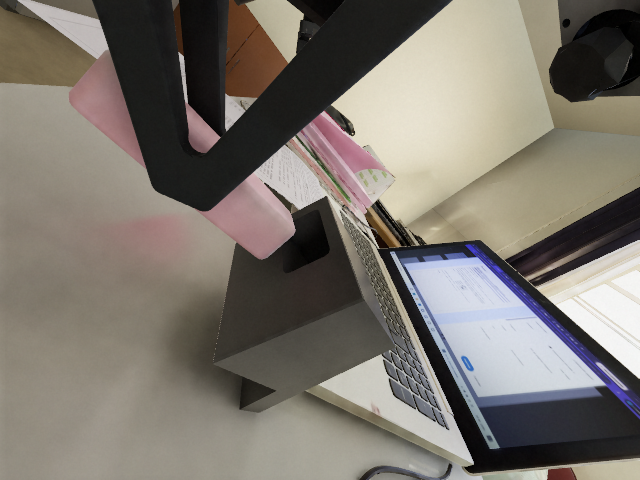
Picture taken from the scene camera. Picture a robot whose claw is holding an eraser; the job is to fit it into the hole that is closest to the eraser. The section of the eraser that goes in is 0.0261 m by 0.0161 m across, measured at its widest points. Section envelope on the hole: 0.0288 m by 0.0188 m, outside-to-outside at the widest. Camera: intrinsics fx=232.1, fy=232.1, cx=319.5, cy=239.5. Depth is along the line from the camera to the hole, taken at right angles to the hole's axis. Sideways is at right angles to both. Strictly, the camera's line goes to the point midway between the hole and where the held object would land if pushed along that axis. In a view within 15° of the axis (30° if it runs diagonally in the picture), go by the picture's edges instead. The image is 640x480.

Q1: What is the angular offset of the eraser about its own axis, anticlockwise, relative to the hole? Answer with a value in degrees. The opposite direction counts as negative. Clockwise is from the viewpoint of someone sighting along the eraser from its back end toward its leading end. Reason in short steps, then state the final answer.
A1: Across its leading end, its midline runs from [264, 251] to [295, 224]
Matched to the hole, that would run from [264, 249] to [295, 225]
So it's rolled about 11° anticlockwise
So: +11

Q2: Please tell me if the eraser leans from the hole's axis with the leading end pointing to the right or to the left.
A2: Right

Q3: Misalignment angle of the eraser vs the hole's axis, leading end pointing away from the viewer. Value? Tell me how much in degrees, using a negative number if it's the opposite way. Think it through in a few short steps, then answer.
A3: If it were straight, the eraser would be seen about 58° from end-on
It's seen about 71° from end-on
Its back end leans 71 - 58 = 13° away from the viewer, so its leading end points toward the viewer
So: -13

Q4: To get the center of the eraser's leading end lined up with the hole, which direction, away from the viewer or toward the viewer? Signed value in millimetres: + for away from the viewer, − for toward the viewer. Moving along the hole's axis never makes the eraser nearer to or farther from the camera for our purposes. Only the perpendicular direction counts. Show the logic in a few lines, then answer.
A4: Leading end at [279, 237], hole at [302, 238]
Gap along the axis ≈ 7.0 mm
Pushed straight in, it lands at [289, 249]
Its miss has a component of 0.6 px toward the viewer
Scale that way ≈ 1.52 px/mm
Offset = 0.6 / 1.52 = 0.4 mm
So: +0.4

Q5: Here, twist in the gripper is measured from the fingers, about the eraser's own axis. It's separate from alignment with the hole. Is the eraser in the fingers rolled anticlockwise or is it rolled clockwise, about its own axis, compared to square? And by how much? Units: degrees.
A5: 9 deg anticlockwise
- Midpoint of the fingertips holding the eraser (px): [201, 185]
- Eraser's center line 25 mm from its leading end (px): [225, 186]
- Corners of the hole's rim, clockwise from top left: [281, 227], [318, 207], [331, 253], [283, 275]
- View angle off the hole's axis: 54 deg
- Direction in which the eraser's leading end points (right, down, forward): [0.62, 0.65, 0.44]
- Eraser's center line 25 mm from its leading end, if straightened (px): [234, 183]
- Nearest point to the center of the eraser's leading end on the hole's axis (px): [293, 226]
